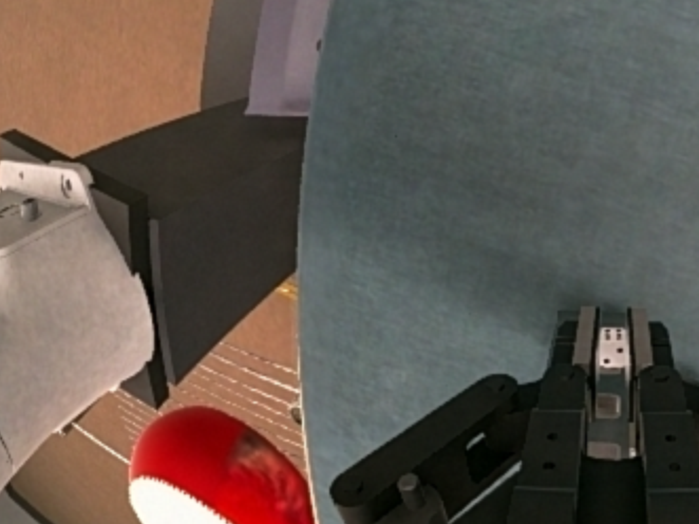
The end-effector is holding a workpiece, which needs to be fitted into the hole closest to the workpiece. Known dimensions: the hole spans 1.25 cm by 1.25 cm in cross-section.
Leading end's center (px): (612, 360)
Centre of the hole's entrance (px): (601, 405)
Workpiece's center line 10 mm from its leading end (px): (613, 336)
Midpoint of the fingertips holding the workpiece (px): (612, 340)
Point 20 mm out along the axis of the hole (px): (601, 363)
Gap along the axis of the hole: 20.5 mm
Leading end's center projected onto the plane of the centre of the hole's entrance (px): (611, 404)
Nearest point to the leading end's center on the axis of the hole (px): (601, 361)

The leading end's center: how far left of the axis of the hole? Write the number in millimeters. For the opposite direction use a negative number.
-4.0

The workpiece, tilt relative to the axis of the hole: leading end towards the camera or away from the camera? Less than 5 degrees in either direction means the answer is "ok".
ok
